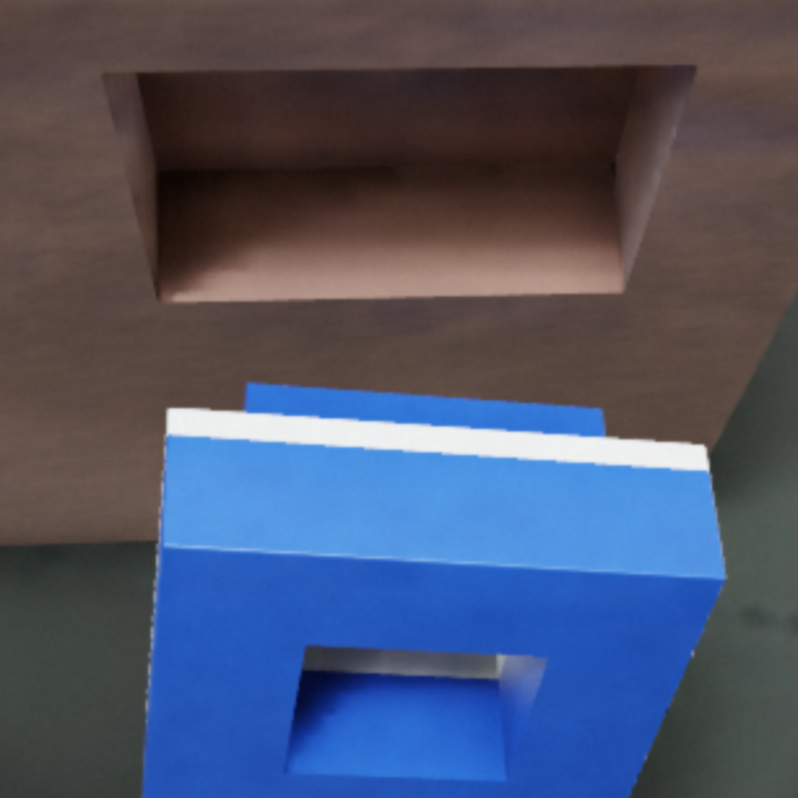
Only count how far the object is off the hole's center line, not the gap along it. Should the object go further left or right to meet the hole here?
right
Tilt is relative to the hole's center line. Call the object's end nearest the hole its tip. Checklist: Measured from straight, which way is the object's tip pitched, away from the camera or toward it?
The tip is pitched 22° away from the camera.
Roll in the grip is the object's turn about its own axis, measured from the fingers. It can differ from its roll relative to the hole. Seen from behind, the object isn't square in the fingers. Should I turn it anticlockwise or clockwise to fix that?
anticlockwise
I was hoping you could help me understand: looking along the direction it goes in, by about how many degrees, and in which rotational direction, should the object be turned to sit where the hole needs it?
7° counterclockwise
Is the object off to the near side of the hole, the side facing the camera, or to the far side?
far
